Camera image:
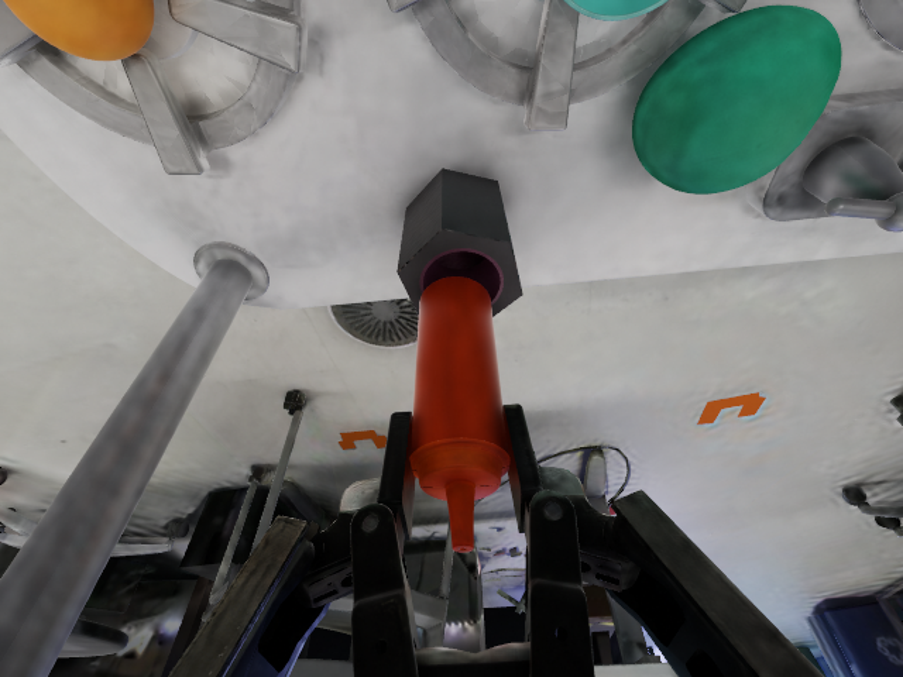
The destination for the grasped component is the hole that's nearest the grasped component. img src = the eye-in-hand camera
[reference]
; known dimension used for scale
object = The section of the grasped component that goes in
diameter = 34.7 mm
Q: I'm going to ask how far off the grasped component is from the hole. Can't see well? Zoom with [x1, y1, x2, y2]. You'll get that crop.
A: [300, 180, 690, 570]
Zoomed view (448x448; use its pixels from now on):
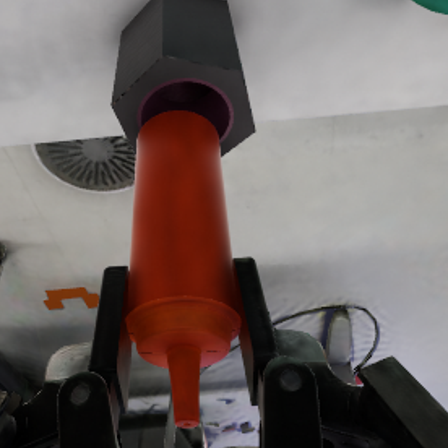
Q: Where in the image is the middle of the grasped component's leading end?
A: (177, 142)
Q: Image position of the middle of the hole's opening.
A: (185, 119)
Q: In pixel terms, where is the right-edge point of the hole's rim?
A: (229, 118)
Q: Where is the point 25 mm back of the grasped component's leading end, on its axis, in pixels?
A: (179, 184)
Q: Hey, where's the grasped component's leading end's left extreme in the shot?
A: (137, 143)
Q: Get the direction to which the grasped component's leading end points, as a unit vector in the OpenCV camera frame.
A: [-0.01, -0.71, 0.70]
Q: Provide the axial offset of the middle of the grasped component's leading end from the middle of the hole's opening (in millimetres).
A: 2.7
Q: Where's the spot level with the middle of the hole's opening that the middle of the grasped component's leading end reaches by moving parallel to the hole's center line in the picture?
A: (177, 138)
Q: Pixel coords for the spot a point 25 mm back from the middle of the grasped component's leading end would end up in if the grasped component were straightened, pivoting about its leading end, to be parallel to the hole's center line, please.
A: (179, 184)
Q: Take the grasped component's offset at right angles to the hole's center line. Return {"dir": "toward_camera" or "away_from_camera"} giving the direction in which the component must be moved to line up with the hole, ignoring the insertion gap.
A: {"dir": "toward_camera"}
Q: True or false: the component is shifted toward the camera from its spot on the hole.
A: False
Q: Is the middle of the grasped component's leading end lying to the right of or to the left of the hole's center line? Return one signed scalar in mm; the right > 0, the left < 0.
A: -3.5
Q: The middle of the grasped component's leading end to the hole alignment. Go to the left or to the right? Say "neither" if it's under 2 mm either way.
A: Right
